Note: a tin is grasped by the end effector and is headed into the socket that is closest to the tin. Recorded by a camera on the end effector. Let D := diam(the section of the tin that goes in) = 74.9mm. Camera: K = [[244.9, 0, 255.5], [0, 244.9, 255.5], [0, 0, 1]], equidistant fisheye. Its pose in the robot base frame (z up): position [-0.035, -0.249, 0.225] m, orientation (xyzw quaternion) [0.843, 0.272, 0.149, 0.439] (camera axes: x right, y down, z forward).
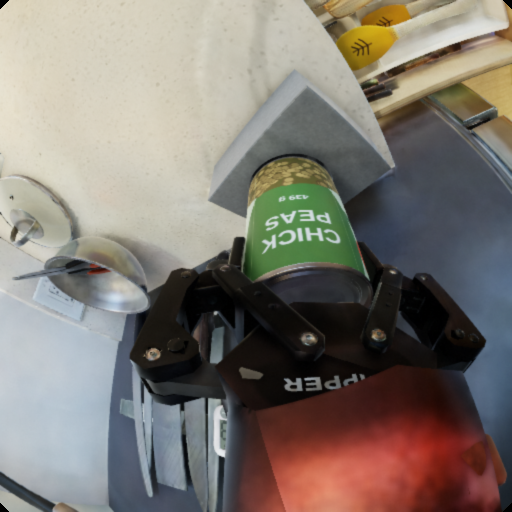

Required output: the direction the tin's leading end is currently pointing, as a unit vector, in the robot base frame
[0.11, -0.08, -0.99]

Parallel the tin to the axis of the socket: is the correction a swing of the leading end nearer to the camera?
Yes

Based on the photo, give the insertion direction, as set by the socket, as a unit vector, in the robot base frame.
[0.00, 0.00, -1.00]

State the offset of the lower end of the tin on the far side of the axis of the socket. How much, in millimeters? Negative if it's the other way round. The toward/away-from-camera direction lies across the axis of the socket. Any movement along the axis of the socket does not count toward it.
-0.3
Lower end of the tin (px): (292, 195)
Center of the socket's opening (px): (291, 189)
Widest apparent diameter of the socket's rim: 85 px
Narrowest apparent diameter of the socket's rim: 65 px
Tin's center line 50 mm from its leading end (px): (298, 233)
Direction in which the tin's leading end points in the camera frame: [0.02, -0.74, 0.67]
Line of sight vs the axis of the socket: 41°
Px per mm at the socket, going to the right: 1.1
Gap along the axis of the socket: 7.3 mm
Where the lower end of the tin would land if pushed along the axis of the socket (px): (291, 189)
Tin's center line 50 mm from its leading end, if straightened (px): (299, 239)
